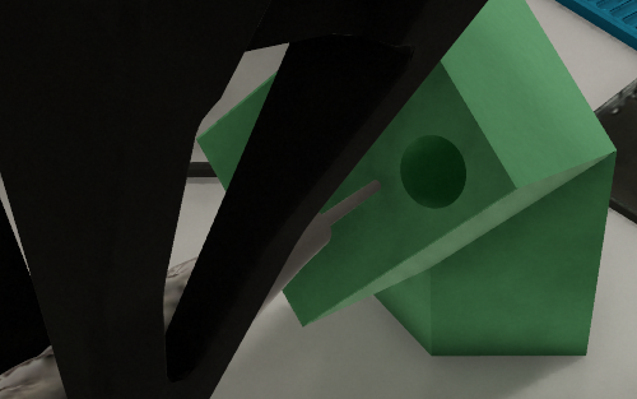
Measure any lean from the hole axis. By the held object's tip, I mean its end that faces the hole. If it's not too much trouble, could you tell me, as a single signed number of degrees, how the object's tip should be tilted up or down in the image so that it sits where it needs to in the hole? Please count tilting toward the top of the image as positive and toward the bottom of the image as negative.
-12°

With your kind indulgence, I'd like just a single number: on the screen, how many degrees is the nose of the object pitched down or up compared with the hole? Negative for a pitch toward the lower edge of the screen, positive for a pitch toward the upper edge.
+12°

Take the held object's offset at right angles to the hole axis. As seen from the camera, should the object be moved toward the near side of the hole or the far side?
near

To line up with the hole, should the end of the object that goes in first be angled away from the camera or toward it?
away

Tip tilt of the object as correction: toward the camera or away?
As correction, the tip should be tilted 9° away from the camera.

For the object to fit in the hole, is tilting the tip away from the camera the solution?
Yes
